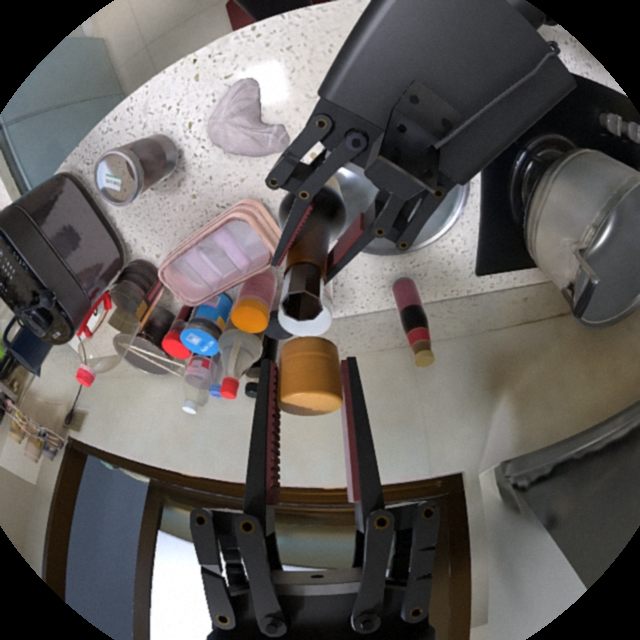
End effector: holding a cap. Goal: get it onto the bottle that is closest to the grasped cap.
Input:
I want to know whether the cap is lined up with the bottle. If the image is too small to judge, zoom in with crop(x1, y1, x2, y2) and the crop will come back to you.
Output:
crop(260, 280, 420, 440)
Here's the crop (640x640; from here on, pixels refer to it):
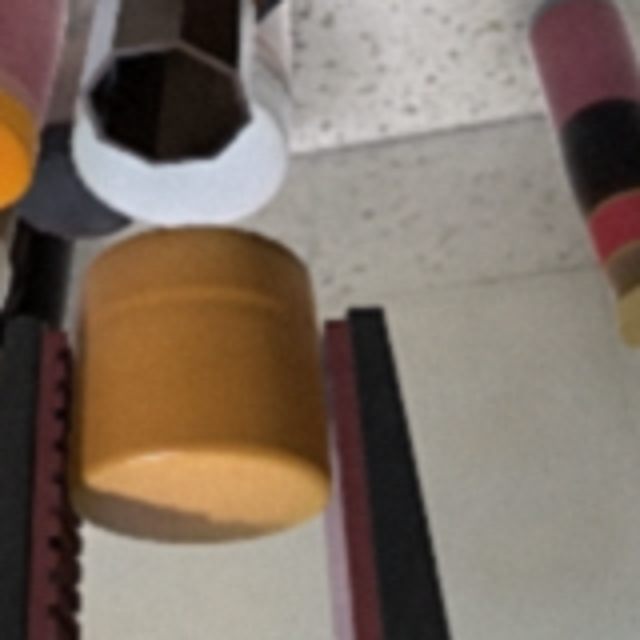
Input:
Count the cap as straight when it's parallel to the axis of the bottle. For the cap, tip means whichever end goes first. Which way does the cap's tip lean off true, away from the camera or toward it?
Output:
Toward
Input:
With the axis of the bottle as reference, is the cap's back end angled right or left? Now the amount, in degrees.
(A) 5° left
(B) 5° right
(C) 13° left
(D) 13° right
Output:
B
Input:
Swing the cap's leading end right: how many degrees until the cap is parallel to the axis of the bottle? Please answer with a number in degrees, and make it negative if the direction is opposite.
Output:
+5
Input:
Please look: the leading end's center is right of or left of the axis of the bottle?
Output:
Right
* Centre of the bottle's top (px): [165, 107]
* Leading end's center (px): [195, 291]
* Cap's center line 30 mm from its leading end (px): [200, 490]
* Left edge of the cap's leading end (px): [77, 288]
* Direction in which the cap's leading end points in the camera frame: [-0.05, -0.77, 0.63]
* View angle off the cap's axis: 58°
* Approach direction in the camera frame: [0.03, -0.73, 0.69]
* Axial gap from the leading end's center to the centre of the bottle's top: 34.4 mm
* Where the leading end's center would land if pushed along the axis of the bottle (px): [207, 120]
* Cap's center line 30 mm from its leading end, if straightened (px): [182, 484]
